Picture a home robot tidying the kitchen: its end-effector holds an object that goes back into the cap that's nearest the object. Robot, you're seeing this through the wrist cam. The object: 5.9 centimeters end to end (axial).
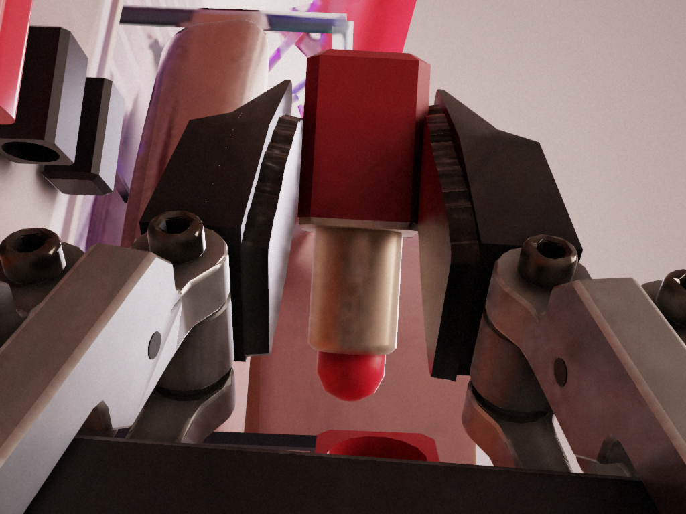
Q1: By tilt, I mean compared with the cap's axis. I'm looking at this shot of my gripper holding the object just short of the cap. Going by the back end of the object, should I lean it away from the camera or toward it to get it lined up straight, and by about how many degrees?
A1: Toward the camera, 13.5°

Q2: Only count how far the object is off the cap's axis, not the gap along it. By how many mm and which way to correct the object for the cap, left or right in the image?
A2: 5 mm right

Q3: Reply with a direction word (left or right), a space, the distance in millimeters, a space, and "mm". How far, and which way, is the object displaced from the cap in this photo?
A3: left 5 mm

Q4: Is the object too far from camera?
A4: Yes

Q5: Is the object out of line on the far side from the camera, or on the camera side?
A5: On the far side from the camera, 9 mm.

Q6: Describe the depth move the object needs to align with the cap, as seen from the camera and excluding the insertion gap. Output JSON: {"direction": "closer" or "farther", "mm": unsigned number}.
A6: {"direction": "closer", "mm": 9}
